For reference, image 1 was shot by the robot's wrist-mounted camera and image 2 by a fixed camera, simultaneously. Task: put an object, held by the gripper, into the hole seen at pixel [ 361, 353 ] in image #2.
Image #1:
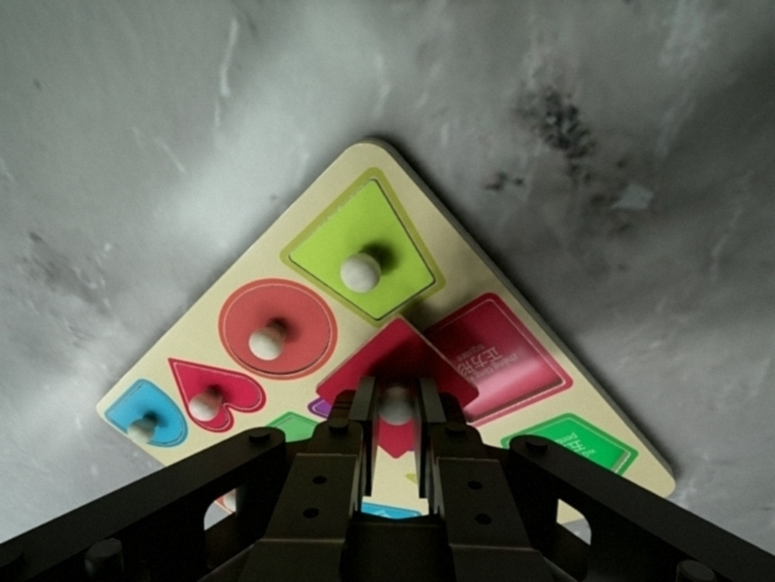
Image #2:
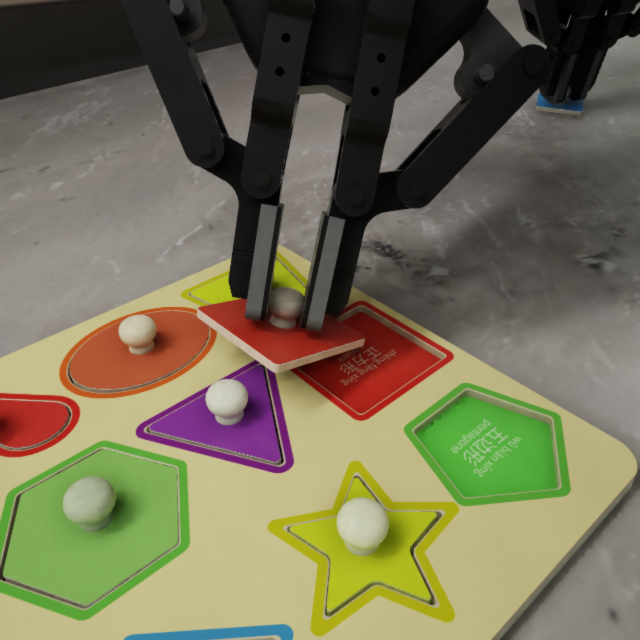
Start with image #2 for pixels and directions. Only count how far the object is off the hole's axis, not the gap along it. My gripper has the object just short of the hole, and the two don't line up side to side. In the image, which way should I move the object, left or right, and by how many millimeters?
Right, 28 mm

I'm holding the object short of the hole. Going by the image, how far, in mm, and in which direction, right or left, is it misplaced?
28 mm, left

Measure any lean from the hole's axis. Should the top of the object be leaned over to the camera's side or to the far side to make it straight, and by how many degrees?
To the camera's side, 12 degrees.

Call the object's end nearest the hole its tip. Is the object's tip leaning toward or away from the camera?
It's leaning toward the camera.

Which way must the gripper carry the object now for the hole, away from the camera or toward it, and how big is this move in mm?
Away from the camera, 2 mm.

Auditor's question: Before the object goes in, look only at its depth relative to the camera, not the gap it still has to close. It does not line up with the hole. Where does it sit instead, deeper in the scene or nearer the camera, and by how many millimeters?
Nearer the camera, 2 mm

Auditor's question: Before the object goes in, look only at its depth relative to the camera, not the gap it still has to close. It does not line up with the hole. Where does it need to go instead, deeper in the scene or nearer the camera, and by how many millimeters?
Deeper in the scene, 2 mm

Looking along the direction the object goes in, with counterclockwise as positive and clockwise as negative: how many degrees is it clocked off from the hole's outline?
2°

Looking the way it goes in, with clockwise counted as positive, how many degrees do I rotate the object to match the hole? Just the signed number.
+2

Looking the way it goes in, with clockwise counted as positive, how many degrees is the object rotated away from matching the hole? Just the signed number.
-2

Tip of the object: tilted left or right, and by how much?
Left by 12°
